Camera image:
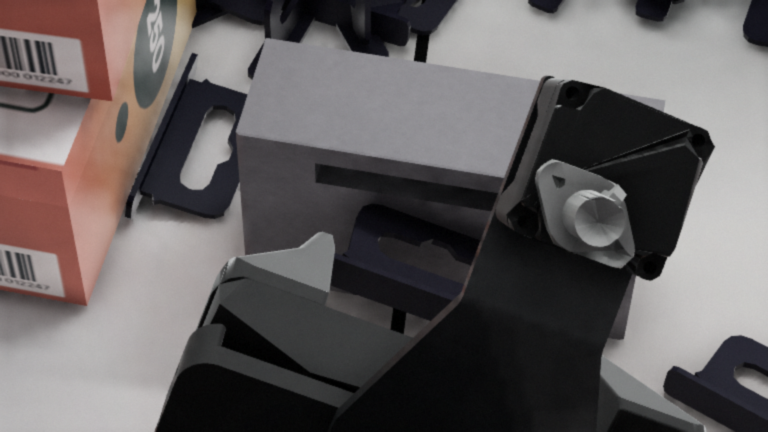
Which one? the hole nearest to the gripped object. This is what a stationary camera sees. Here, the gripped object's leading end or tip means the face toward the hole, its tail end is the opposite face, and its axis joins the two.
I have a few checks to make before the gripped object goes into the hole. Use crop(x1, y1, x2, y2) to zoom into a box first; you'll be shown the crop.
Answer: crop(270, 22, 680, 432)
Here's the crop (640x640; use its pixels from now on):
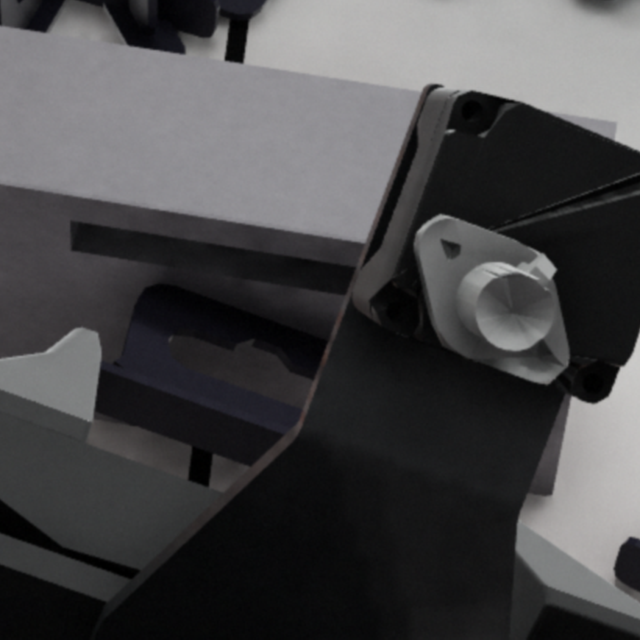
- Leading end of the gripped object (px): (270, 324)
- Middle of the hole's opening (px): (224, 260)
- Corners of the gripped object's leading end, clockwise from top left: (154, 278), (389, 363), (385, 370), (151, 285)
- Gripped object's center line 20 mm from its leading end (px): (249, 421)
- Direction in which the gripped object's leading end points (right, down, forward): [0.17, -0.70, 0.69]
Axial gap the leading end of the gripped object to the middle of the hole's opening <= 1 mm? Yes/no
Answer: Yes
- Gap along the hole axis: 0 mm
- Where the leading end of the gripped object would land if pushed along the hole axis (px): (271, 322)
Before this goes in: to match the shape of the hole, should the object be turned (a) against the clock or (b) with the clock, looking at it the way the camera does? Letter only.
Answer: a
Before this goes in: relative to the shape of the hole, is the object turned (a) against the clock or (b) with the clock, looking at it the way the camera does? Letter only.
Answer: b
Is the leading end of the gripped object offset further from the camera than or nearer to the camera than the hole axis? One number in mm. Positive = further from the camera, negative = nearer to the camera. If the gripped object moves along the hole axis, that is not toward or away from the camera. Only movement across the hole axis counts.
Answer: 12
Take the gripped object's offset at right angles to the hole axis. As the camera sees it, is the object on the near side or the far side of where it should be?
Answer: the far side
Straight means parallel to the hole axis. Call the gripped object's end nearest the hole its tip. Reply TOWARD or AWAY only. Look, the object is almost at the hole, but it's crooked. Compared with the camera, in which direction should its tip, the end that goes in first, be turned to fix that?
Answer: TOWARD
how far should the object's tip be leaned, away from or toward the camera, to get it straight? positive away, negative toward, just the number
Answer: -7°
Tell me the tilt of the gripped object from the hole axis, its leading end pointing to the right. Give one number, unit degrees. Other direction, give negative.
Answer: 0
